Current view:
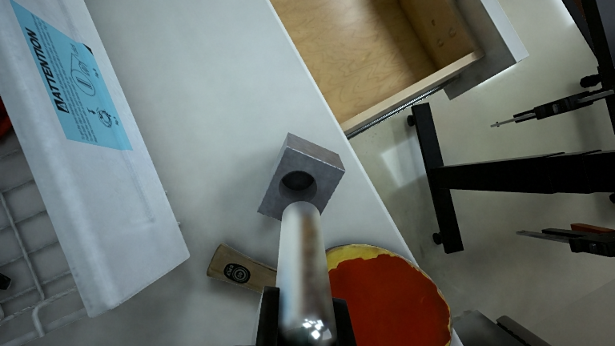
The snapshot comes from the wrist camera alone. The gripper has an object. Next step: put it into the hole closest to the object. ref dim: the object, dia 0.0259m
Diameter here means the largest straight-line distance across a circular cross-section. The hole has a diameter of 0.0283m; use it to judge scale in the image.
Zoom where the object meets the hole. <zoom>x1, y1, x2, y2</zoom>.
<zoom>240, 106, 480, 346</zoom>
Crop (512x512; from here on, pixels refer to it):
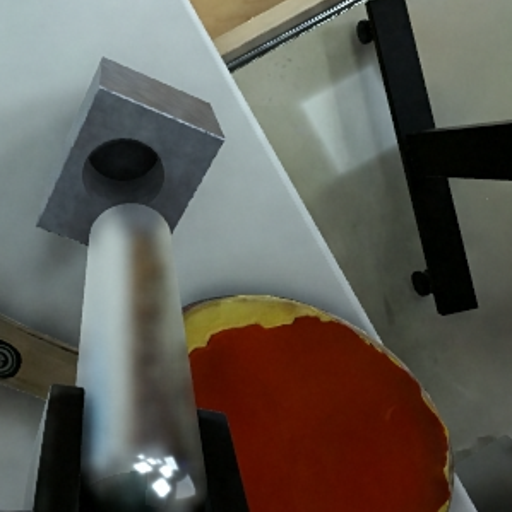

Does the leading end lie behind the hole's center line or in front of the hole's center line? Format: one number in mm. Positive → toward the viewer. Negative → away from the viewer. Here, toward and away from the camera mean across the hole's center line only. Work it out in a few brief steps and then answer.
Leading end at (130, 235), hole at (123, 176)
Gap along the axis ≈ 19.5 mm
Pushed straight in, it lands at (129, 205)
Its miss has a component of 29.6 px away from the viewer
Scale that way ≈ 2.52 px/mm
Offset = 29.6 / 2.52 = 11.7 mm
So: -11.7

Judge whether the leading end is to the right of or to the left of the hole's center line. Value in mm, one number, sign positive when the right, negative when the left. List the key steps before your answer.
Leading end at (130, 235), hole at (123, 176)
Gap along the axis ≈ 19.5 mm
Pushed straight in, it lands at (129, 205)
Its miss has a component of 5.5 px to the right
Scale that way ≈ 2.87 px/mm
Offset = 5.5 / 2.87 = 1.9 mm
So: 1.9
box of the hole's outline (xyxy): [82, 138, 164, 211]
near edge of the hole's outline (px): (122, 138)
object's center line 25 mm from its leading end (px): (131, 285)
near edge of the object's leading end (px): (129, 201)
